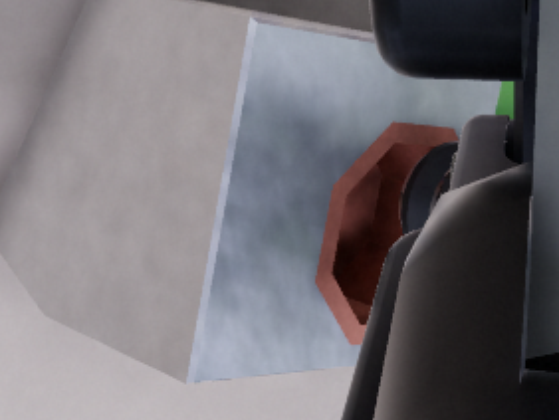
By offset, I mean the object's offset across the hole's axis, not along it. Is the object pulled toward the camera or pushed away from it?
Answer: pushed
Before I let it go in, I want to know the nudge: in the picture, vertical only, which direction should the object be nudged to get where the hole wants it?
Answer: Down
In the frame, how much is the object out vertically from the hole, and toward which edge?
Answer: 6.2 mm, toward the top edge
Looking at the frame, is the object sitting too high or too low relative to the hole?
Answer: Too high
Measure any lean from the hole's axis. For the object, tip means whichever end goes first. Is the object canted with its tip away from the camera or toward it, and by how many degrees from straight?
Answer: Tip away from the camera, 4°
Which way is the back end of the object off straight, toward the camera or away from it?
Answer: Toward the camera, by 4°.
